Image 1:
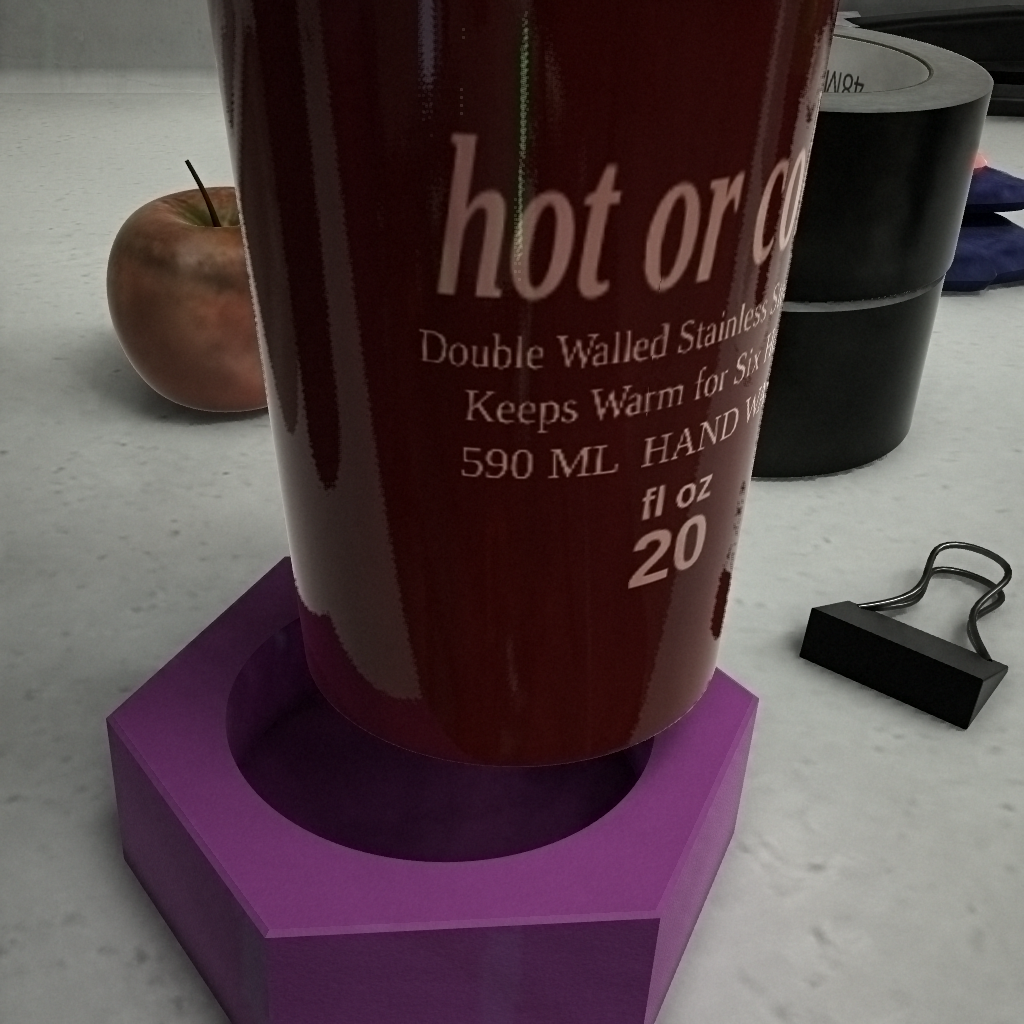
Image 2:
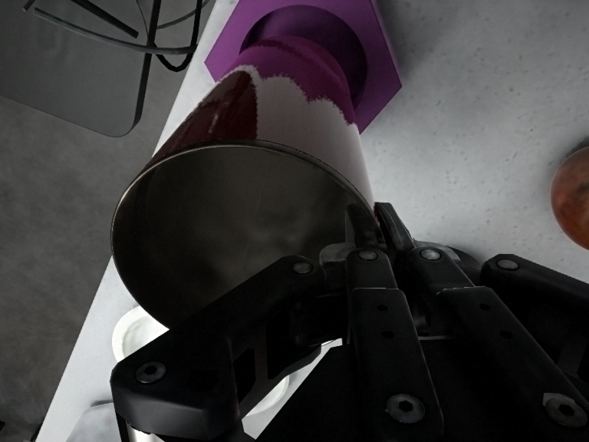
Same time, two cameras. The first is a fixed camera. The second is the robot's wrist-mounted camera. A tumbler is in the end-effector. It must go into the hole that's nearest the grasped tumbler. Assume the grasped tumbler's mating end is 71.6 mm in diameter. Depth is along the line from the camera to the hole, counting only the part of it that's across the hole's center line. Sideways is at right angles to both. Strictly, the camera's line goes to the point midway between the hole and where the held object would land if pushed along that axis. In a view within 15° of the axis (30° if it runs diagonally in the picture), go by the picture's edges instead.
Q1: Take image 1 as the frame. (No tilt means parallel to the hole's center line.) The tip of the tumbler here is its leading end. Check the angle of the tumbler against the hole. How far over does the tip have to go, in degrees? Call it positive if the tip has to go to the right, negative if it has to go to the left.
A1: -2°
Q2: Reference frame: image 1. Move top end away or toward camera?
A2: toward
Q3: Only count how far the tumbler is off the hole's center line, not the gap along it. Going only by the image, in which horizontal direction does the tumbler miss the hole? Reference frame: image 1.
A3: Rightward
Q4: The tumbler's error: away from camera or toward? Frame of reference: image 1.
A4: Away from the camera.
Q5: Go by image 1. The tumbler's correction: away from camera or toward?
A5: Toward the camera.
